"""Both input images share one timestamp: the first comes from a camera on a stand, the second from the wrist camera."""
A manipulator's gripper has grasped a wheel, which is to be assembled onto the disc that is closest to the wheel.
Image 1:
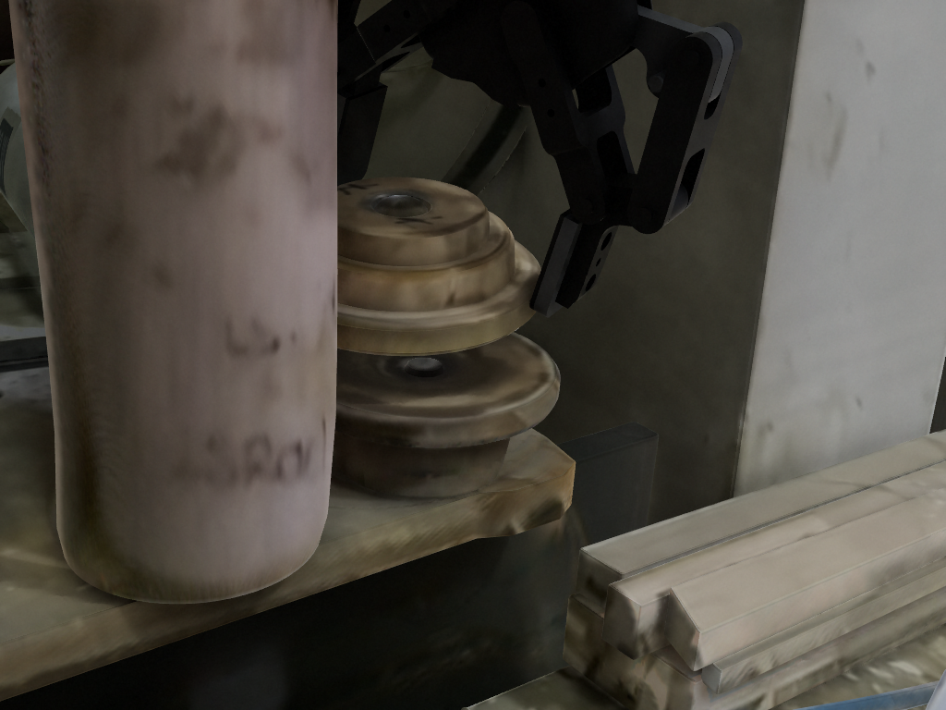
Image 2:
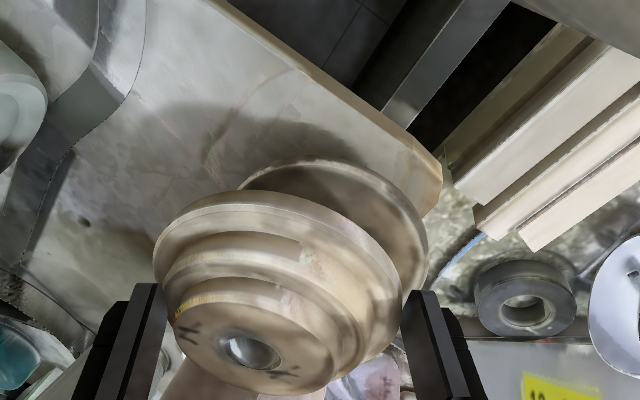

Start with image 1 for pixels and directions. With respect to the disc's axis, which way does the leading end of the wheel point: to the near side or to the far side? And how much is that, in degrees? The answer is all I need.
far side, 6 degrees

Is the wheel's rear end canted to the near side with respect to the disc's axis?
yes

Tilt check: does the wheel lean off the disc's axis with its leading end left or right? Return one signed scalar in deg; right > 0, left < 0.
1

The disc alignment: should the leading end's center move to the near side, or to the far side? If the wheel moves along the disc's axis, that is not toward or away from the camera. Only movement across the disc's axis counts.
near side
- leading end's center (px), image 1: [401, 292]
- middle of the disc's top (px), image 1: [424, 361]
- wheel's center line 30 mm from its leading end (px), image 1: [402, 210]
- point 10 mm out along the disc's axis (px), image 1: [426, 334]
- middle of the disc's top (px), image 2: [319, 257]
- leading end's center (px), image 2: [280, 283]
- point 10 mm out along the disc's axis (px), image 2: [314, 272]
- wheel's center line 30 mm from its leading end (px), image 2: [256, 351]
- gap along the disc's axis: 22.3 mm
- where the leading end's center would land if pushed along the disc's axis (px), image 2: [295, 249]
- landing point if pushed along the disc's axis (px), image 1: [399, 352]
